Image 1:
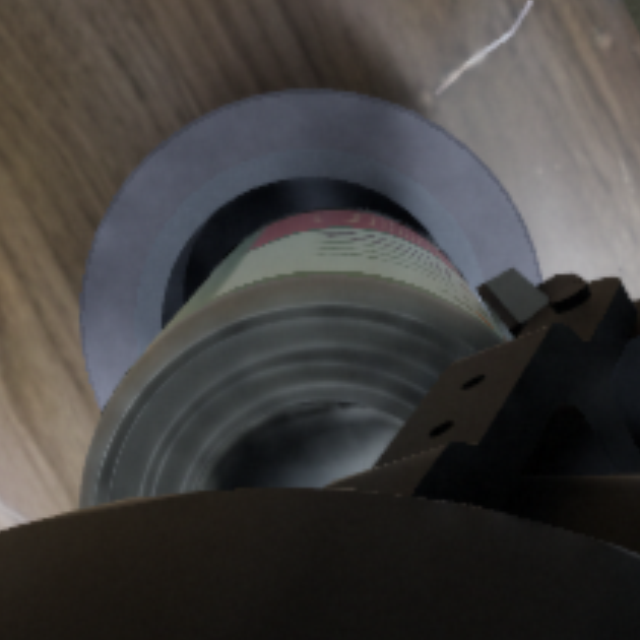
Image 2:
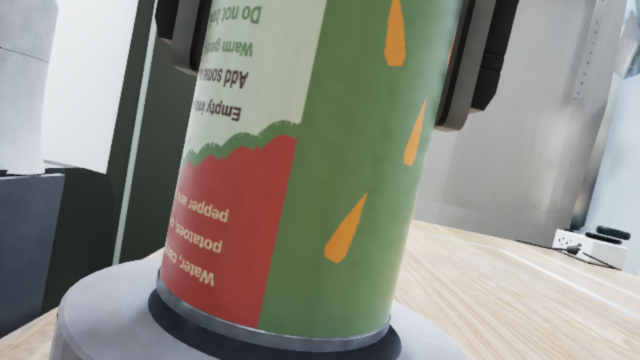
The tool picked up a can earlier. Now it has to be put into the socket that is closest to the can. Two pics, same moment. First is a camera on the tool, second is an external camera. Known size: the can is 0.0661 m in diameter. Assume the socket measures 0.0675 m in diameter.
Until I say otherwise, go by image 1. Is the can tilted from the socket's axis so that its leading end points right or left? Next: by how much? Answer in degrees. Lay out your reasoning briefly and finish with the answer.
Leading end at [335, 354]
50 mm back along its center line: [332, 419]
If it were straight, that would be at [338, 425]
The difference has a component of 5.3 px left
At about 5.71 px/mm, that's 5.3 / 5.71 = 0.9 mm
Its tail end leans asin(0.9 / 50) = 1° that way, so its leading end points right
So: Right, 1°
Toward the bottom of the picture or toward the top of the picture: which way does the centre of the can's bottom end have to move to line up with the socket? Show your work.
Leading end at [335, 354], socket at [311, 328]
Gap along the axis ≈ 2.2 mm
Pushed straight in, it lands at [335, 352]
Its miss has a component of 23.4 px toward the bottom of the picture
Scale that way ≈ 4.32 px/mm
Offset = 23.4 / 4.32 = 5.4 mm
So: Up
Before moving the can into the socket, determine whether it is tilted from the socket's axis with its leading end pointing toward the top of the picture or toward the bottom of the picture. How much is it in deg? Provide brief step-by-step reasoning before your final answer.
Leading end at [335, 354]
50 mm back along its center line: [332, 419]
If it were straight, that would be at [338, 425]
The difference has a component of 5.7 px toward the top of the picture
At about 5.45 px/mm, that's 5.7 / 5.45 = 1.0 mm
Its tail end leans asin(1.0 / 50) = 1° that way, so its leading end points toward the bottom of the picture
So: Down, 1°
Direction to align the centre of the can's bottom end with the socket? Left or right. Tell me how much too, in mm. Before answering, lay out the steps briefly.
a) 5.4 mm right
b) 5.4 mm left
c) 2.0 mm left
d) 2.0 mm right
Leading end at [335, 354], socket at [311, 328]
Gap along the axis ≈ 2.2 mm
Pushed straight in, it lands at [335, 352]
Its miss has a component of 24.1 px right
Scale that way ≈ 4.45 px/mm
Offset = 24.1 / 4.45 = 5.4 mm
So: b
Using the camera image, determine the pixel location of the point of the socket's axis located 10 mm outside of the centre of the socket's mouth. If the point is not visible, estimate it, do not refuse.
[310, 339]
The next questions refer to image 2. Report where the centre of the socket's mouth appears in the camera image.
[278, 312]
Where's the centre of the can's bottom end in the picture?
[275, 294]
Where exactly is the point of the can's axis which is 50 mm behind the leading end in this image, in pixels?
[312, 124]
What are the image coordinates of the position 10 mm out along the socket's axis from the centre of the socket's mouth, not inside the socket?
[285, 276]
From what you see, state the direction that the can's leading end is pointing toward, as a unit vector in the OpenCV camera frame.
[-0.21, 0.97, 0.07]
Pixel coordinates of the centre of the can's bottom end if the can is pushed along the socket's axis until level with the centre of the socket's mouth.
[274, 302]
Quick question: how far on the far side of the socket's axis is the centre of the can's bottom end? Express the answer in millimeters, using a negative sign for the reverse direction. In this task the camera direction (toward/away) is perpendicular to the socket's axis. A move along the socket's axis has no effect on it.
7.4
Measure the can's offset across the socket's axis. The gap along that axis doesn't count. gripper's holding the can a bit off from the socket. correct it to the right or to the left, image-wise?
to the right
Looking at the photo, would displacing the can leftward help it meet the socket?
No
